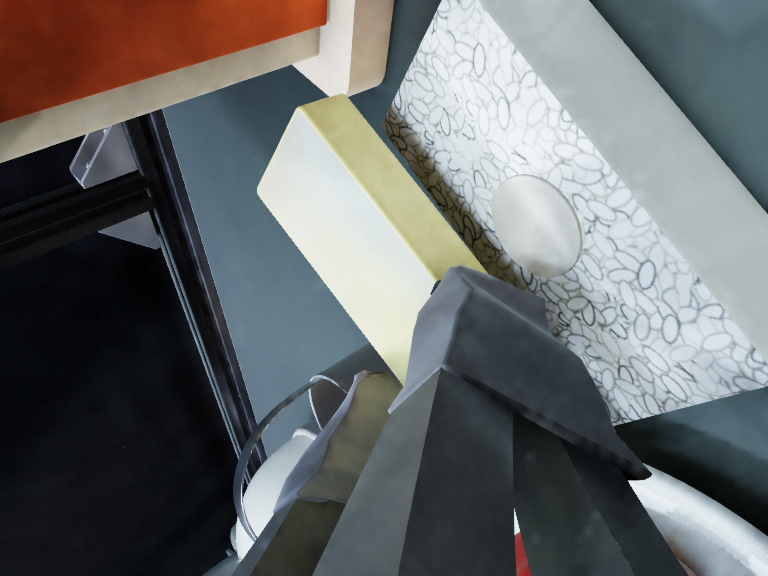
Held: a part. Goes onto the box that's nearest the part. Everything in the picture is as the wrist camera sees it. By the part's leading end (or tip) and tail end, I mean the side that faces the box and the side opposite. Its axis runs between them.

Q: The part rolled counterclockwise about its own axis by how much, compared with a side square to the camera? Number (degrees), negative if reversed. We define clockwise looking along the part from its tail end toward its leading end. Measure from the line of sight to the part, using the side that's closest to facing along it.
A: 2
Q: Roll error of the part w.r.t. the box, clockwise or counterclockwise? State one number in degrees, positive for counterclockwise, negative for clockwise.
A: -1
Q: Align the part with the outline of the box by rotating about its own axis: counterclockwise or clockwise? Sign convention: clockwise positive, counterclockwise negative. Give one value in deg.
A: -1
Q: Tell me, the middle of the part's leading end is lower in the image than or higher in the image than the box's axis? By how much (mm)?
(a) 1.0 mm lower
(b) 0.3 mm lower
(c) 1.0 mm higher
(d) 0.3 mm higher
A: a
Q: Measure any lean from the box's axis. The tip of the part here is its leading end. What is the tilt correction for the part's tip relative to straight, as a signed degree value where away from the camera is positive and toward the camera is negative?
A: -11°
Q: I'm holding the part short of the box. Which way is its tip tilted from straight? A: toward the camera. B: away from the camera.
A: B
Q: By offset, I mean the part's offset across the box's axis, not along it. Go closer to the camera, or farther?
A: Closer.
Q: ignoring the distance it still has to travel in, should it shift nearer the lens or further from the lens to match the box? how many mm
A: nearer the lens, 20.6 mm
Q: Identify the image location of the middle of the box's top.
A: [532, 228]
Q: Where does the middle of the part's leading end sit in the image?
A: [439, 292]
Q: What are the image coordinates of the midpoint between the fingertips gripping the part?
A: [423, 333]
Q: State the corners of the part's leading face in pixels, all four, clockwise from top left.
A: [343, 88], [624, 442], [525, 472], [294, 174]
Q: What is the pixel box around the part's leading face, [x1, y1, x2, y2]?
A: [294, 88, 624, 472]
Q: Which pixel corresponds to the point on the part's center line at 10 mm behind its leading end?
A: [405, 316]
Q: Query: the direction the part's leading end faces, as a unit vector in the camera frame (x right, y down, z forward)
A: [0.65, -0.43, 0.62]
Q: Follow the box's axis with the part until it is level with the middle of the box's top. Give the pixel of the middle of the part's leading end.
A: [471, 272]
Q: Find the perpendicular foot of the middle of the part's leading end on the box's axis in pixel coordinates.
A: [496, 250]
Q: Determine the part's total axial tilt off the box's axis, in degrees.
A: 11
